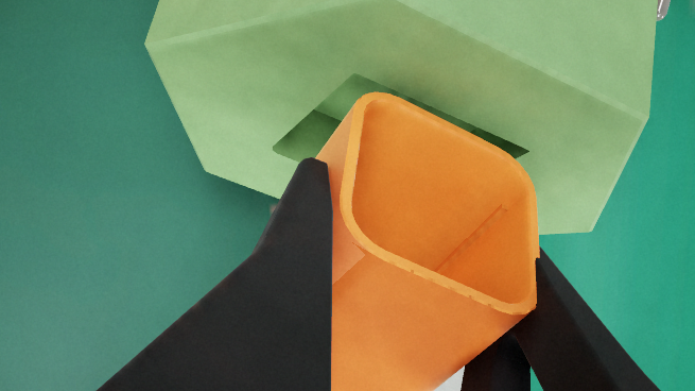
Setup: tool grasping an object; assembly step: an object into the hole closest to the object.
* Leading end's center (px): [393, 188]
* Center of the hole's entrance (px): [391, 150]
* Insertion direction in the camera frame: [0.18, -0.90, 0.40]
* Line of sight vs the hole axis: 64 deg
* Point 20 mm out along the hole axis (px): [370, 255]
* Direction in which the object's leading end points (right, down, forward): [0.07, -0.70, 0.71]
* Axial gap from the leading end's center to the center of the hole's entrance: 10.1 mm
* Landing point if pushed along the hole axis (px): [403, 135]

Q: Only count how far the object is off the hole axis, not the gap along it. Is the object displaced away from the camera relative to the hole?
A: No

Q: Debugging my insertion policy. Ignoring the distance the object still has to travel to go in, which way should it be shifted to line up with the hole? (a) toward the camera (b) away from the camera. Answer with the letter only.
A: b

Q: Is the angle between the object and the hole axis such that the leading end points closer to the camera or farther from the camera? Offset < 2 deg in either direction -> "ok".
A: Farther

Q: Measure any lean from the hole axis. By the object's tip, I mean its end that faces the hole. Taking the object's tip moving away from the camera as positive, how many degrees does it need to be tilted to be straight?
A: -22°

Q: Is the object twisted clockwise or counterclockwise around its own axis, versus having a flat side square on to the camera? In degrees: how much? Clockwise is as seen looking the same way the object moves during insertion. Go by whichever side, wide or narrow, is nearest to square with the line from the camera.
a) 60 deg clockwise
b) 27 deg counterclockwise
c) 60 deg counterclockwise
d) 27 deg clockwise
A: d

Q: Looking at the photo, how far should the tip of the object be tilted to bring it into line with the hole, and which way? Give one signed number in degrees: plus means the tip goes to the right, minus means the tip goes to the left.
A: 4°

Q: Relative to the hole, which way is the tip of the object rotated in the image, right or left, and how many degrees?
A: Left, 4 degrees

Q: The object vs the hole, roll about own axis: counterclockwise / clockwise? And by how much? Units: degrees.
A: Counterclockwise, 1 deg

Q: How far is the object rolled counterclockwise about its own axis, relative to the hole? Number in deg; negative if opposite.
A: +1

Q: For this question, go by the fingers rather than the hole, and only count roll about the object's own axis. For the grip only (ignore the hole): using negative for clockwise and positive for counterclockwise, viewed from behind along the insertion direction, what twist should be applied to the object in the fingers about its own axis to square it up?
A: 5°

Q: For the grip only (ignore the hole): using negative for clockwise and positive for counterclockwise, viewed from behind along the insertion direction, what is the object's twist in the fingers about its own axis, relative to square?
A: -5°
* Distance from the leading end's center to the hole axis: 6.6 mm
